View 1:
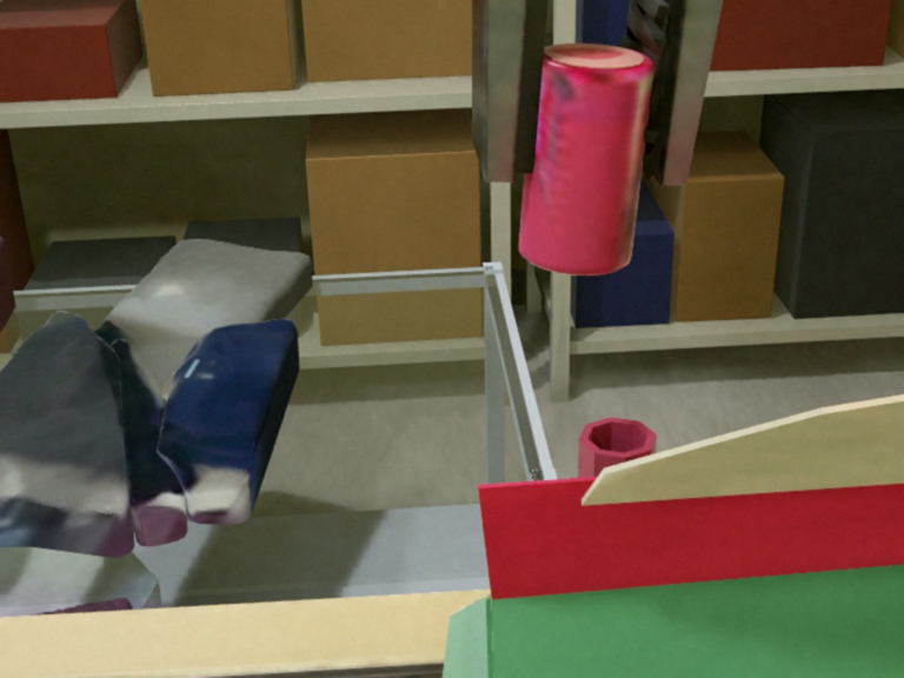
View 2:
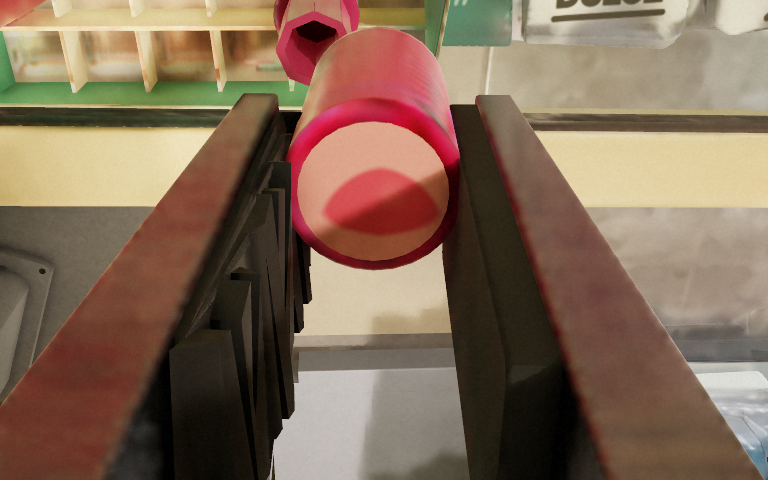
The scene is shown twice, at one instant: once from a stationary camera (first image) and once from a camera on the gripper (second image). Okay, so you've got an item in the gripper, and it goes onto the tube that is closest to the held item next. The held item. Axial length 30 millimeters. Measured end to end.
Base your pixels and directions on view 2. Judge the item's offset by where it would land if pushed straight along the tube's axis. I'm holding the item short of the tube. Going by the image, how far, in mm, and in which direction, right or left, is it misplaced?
8.4 mm, right
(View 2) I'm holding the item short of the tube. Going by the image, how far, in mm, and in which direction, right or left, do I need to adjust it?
8.4 mm, left
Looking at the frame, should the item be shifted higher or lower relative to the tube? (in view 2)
Lower
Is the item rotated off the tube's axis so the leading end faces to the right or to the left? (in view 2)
right
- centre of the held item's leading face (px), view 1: (574, 254)
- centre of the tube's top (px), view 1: (617, 436)
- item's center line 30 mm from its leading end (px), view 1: (594, 56)
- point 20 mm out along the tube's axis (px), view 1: (621, 329)
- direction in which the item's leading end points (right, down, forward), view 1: [-0.05, 0.89, 0.44]
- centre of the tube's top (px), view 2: (315, 50)
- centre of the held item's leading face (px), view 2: (378, 94)
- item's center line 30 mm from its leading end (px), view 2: (373, 193)
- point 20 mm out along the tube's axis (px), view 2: (313, 84)
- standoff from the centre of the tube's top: 34.6 mm
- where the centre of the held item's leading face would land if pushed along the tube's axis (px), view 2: (365, 32)
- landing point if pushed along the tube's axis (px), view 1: (570, 449)
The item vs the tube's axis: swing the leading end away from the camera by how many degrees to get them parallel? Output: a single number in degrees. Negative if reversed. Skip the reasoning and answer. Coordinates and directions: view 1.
+1
